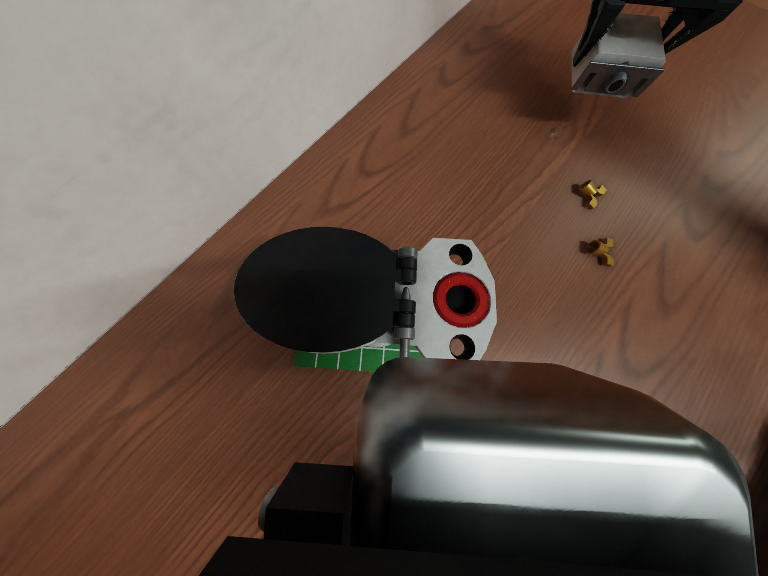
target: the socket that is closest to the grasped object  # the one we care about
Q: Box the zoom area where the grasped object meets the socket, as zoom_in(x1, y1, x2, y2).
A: zoom_in(360, 250, 460, 350)
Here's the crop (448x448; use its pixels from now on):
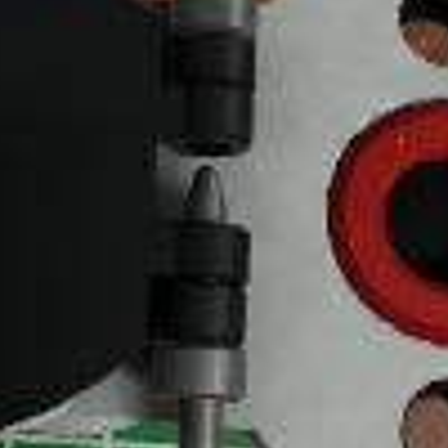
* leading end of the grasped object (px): [206, 164]
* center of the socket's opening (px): [208, 148]
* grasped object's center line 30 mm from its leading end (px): [201, 377]
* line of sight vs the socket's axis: 74.9°
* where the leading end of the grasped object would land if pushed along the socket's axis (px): [207, 145]
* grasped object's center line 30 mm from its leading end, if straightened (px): [197, 377]
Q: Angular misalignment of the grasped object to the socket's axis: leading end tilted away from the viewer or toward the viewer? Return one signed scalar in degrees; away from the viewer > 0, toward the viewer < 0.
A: 0.5
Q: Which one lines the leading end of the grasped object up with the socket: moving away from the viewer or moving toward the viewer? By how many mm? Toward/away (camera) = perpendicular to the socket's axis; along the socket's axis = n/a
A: Unclear from this view: probably between 3.0 mm toward and 9.0 mm away. A closer look or another angle would help.
